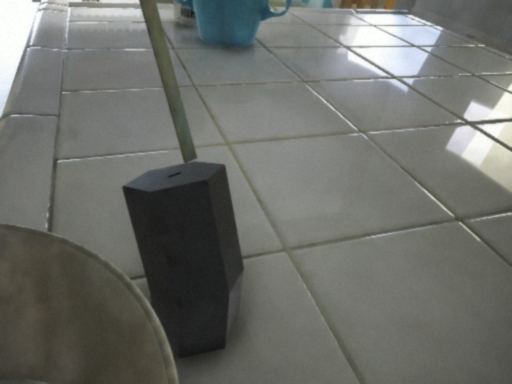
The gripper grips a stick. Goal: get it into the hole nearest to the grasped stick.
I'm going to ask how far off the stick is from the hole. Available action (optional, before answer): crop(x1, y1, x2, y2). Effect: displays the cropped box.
crop(140, 60, 270, 190)
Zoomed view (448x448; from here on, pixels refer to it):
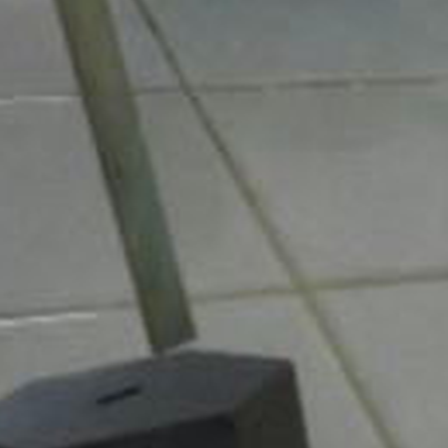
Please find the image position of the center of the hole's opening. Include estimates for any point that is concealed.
(119, 395)
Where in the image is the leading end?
(175, 346)
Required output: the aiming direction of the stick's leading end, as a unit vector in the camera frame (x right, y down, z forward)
[0.19, 0.91, 0.38]
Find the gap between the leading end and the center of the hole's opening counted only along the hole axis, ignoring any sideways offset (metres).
0.0050
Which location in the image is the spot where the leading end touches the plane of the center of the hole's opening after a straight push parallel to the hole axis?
(185, 395)
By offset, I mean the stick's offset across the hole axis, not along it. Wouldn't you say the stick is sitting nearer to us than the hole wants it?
Yes
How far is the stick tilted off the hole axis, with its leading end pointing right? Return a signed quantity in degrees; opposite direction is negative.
3
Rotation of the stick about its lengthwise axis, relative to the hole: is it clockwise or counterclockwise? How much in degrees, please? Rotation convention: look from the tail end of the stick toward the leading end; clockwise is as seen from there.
Can't tell exactly from this view: somewhere between 13° clockwise and 19° counterclockwise. I'd look again from closer, or from another side.
